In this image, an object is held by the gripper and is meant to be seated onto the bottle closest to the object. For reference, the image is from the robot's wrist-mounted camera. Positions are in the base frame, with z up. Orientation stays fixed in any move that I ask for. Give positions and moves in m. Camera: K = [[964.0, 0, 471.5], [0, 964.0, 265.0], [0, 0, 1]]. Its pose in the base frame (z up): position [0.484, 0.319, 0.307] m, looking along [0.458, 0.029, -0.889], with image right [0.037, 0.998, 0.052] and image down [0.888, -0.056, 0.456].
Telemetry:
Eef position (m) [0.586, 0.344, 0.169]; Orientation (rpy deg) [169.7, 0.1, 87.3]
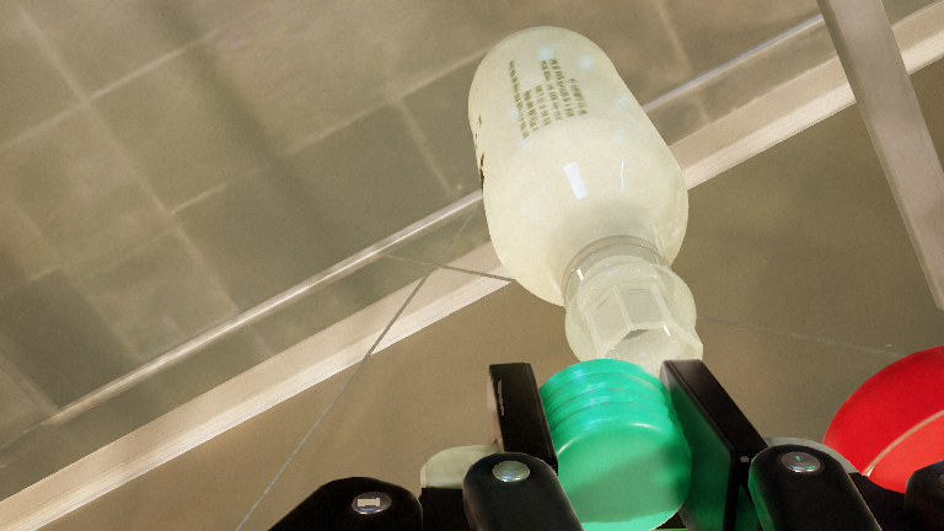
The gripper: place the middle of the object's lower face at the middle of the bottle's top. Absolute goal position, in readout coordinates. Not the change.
[0.582, 0.354, 0.161]
